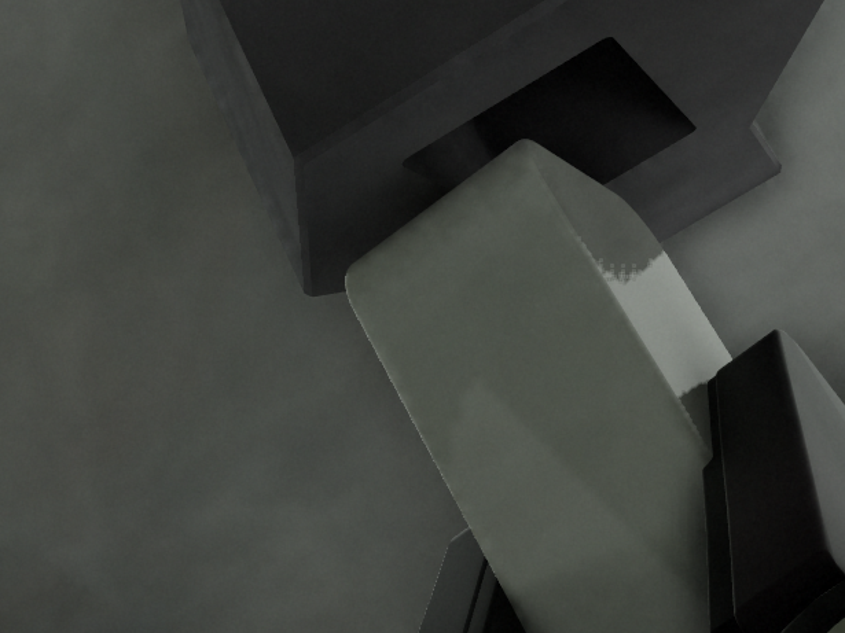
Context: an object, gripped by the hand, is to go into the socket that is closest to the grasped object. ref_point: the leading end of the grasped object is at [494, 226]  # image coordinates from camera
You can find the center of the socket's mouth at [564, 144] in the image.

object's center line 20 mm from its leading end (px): [623, 448]
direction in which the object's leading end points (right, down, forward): [-0.50, -0.81, 0.32]
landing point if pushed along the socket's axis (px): [475, 188]

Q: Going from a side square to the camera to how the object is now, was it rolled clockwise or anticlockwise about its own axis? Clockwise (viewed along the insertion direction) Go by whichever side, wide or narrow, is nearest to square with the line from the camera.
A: anticlockwise

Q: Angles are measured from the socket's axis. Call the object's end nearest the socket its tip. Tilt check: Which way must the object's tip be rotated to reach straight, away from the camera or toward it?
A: The tip must be rotated 6° toward the camera.

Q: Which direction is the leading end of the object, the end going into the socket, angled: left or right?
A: left

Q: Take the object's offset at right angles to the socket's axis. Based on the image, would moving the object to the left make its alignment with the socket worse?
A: Yes

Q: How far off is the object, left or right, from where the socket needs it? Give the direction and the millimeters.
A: 7.6 mm left

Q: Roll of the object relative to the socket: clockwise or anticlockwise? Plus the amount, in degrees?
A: anticlockwise, 3°

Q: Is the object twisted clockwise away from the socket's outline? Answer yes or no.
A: No
